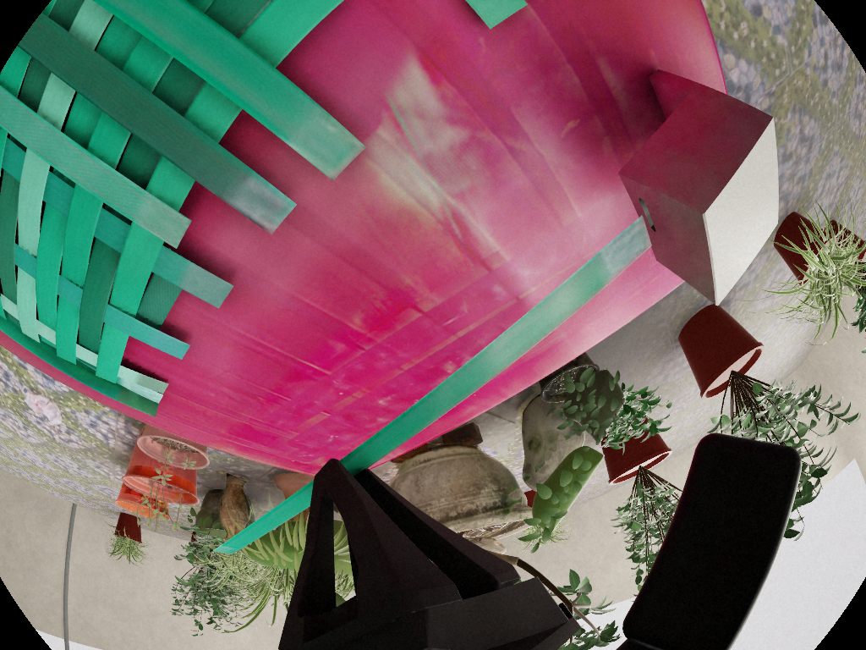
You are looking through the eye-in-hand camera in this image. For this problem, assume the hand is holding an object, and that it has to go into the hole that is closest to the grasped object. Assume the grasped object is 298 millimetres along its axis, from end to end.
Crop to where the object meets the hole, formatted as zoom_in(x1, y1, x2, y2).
zoom_in(540, 190, 710, 360)
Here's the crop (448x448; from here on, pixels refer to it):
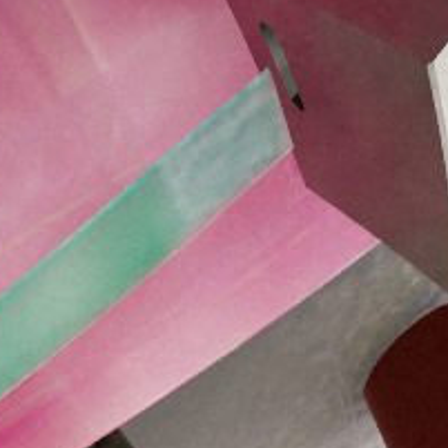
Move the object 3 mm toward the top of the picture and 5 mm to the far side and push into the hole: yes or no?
No. Tilt the object's tail end 4.4° toward the bottom of the picture, pivoting on its leading end. Then make that move, and slide it straight in.
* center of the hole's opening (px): [284, 69]
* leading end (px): [281, 109]
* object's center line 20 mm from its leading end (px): [171, 211]
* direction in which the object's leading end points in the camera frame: [0.72, -0.64, -0.26]
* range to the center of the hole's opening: 12.7 cm
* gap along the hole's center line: 6 mm
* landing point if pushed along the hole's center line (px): [310, 77]
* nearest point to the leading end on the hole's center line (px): [256, 100]
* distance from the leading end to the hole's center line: 6 mm
